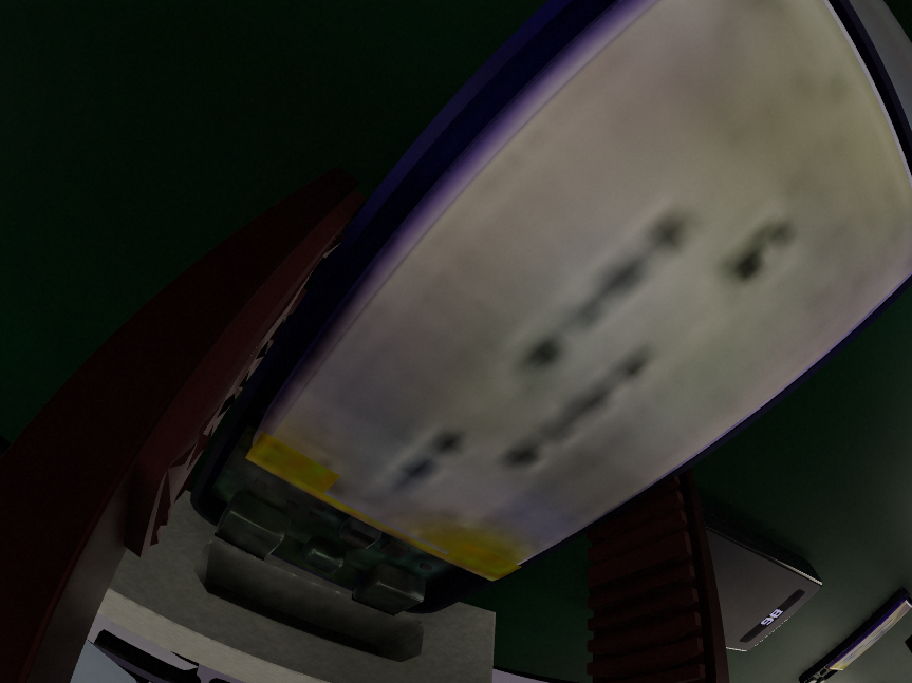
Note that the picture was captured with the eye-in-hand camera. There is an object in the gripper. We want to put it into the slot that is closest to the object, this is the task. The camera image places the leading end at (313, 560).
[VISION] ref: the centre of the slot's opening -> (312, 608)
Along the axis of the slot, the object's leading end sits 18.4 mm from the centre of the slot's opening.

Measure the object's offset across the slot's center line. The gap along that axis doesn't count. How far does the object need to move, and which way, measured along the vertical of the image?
5 mm toward the bottom
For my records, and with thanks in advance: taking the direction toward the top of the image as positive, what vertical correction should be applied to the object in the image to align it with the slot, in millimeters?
-5 mm
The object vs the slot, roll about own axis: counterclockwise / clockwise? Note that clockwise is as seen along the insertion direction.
Counterclockwise
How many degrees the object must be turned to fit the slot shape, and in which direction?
2° clockwise
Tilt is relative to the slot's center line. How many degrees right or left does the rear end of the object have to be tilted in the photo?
10° left.
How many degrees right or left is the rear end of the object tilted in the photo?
10° right.
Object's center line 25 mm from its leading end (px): (366, 517)
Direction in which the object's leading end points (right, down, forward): [-0.64, 0.58, 0.50]
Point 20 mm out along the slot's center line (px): (334, 584)
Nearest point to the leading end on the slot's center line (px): (332, 586)
